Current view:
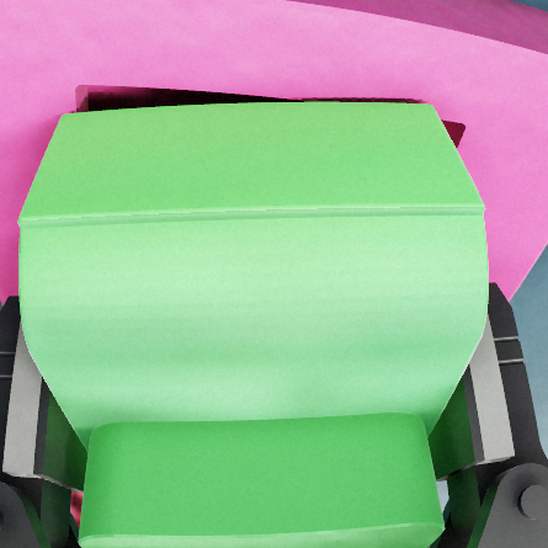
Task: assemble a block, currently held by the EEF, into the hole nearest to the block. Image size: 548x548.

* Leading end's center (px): (250, 241)
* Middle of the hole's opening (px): (254, 245)
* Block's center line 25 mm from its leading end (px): (254, 346)
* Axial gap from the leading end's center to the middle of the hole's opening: 1.8 mm
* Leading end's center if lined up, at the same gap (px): (254, 251)
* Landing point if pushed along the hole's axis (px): (250, 235)

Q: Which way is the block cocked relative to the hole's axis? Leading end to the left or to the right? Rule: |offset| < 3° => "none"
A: none

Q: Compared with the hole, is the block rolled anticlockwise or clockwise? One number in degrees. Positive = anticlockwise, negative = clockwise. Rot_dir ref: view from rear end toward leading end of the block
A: +9

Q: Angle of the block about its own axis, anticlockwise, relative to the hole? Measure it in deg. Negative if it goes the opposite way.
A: +9

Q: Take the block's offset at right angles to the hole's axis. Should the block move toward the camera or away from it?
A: away

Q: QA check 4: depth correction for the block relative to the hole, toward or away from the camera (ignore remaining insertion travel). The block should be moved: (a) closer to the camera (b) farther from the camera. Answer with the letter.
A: b

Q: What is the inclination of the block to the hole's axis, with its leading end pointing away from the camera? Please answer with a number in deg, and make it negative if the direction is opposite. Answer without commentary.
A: 0
